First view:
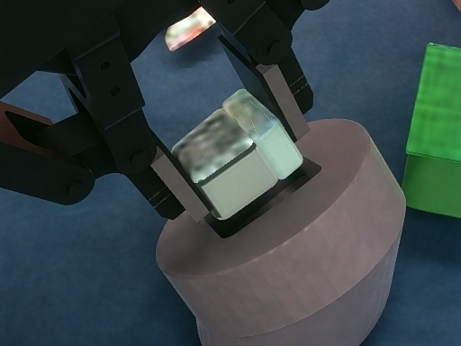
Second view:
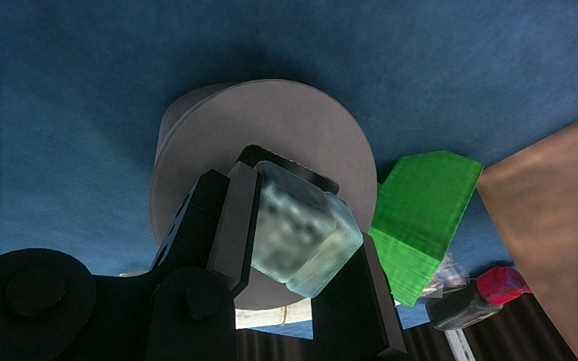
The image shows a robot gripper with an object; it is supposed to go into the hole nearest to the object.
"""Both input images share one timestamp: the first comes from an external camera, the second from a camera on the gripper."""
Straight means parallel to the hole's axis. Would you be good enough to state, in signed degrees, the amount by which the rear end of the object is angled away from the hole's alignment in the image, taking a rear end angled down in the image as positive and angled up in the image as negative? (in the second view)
+13°
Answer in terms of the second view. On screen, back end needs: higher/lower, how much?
Higher, 13°
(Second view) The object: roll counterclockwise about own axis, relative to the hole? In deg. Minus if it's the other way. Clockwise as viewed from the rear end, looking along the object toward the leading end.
-3
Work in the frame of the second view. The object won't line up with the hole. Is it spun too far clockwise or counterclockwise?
It's spun 3° too far clockwise.
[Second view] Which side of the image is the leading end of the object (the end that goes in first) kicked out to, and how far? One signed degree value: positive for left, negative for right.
-12°
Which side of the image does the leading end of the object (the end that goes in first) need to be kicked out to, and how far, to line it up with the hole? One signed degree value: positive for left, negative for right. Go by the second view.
12°
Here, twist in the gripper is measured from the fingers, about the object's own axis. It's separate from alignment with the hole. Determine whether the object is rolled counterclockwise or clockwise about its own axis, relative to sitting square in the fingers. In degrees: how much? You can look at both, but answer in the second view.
Clockwise, 1 degree
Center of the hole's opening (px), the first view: (259, 193)
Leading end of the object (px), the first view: (248, 176)
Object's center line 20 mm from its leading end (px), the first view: (219, 135)
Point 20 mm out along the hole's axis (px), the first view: (226, 143)
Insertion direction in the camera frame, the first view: [0.51, 0.77, 0.38]
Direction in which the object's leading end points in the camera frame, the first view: [0.45, 0.62, 0.64]
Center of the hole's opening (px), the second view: (277, 202)
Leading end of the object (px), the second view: (284, 207)
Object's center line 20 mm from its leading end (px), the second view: (292, 245)
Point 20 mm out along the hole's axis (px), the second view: (299, 219)
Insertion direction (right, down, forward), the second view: [-0.34, -0.18, 0.92]
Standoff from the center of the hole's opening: 6.8 mm
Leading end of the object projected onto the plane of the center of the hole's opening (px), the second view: (277, 202)
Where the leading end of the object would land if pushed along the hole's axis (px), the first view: (259, 192)
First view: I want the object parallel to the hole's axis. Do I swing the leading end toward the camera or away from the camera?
Toward
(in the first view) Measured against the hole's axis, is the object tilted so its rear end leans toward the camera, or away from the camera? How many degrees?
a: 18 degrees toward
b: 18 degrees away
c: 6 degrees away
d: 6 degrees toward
a
